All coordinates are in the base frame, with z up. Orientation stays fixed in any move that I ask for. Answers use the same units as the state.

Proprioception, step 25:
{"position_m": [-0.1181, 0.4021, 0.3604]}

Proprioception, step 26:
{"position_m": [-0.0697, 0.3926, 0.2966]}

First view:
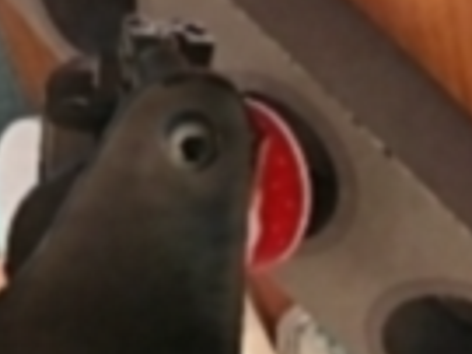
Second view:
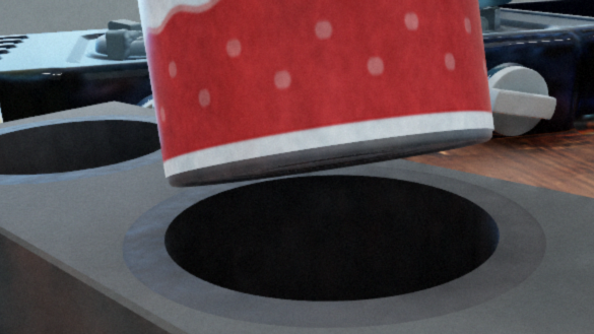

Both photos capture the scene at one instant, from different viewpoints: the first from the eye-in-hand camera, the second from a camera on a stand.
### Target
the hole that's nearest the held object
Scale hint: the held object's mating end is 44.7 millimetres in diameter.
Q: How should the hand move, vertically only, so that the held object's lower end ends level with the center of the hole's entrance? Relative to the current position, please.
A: [0.0000, 0.0000, -0.0084]
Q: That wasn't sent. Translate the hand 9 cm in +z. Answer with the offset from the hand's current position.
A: [0.0000, 0.0000, 0.0900]
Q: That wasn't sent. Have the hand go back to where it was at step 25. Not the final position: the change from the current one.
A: [-0.0484, 0.0095, 0.0638]
